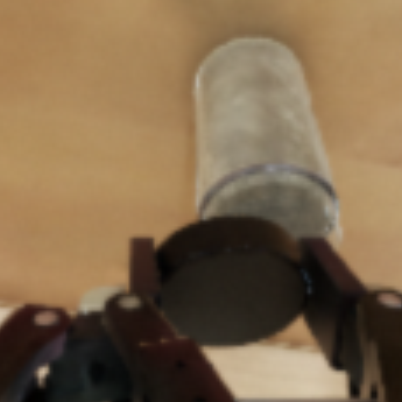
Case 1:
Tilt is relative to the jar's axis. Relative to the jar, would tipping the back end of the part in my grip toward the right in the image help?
No
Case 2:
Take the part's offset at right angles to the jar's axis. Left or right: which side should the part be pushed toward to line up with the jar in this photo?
right
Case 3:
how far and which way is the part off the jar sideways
14.4 mm left
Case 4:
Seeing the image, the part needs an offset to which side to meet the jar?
The right
